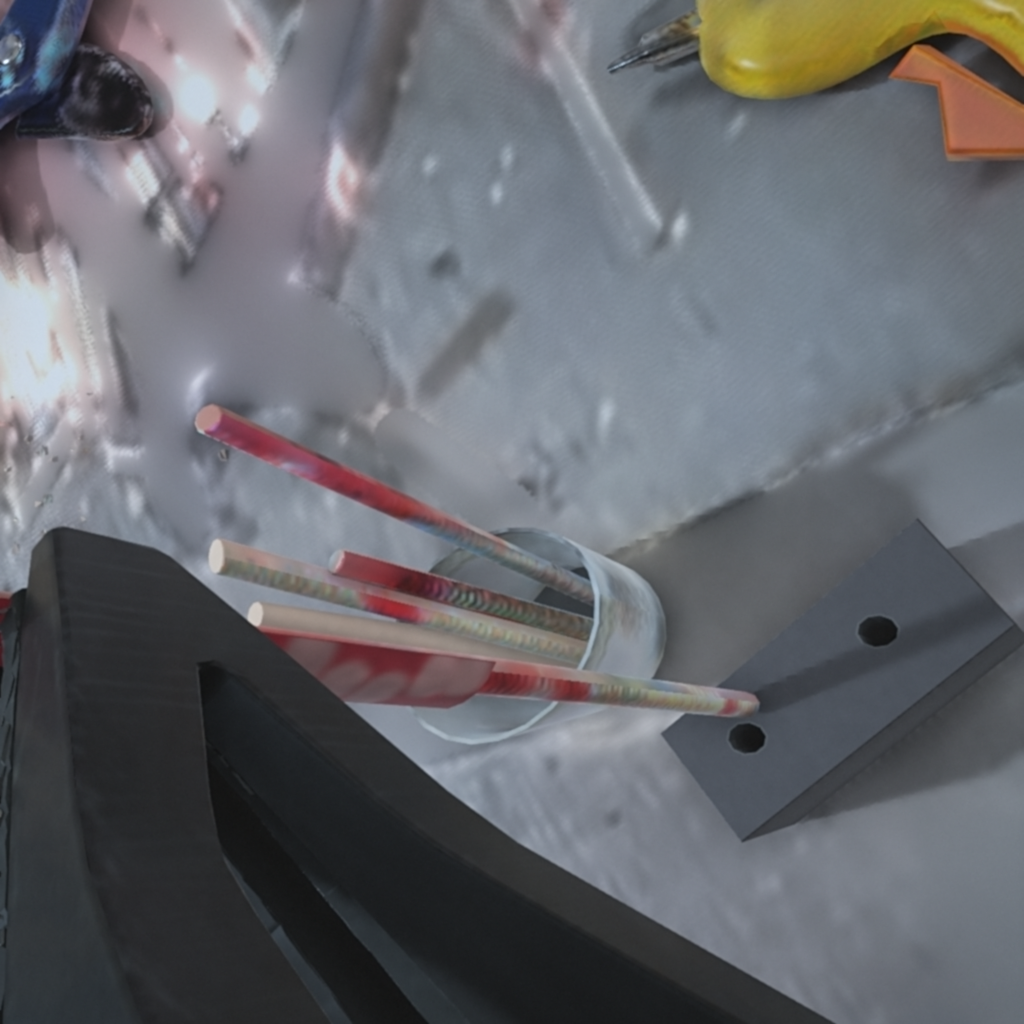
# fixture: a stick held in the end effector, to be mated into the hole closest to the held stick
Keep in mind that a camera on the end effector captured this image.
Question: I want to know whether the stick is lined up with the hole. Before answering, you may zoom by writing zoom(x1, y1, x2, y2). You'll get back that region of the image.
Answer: zoom(650, 610, 830, 790)
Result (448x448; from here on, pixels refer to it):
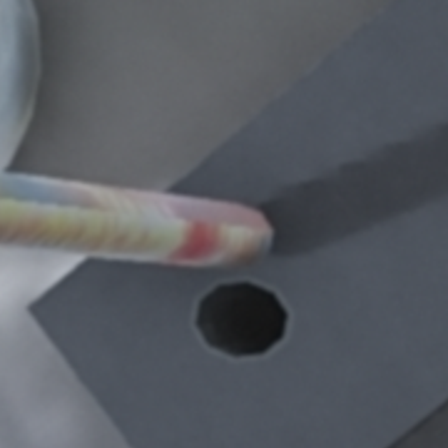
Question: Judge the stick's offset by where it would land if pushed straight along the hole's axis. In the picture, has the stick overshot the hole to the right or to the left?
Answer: It has overshot to the right.
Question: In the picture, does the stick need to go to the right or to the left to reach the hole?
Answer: It needs to go to the left.
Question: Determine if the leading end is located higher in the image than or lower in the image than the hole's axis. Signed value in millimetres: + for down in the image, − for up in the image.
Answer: -5.7
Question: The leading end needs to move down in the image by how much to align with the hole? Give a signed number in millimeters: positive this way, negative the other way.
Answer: 5.7
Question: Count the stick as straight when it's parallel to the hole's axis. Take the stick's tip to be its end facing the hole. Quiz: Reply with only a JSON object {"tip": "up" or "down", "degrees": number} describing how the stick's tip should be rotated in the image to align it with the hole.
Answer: {"tip": "up", "degrees": 2}
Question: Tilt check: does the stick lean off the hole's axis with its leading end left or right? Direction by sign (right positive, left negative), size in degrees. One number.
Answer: 7
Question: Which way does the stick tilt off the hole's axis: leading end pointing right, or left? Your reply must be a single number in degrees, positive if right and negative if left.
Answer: 7
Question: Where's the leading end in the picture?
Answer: [237, 236]
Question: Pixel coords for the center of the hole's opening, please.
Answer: [241, 319]
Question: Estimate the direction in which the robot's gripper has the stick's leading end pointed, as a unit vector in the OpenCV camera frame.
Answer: [0.53, 0.17, 0.83]
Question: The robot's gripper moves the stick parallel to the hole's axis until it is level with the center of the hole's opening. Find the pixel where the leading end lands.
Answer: [247, 237]
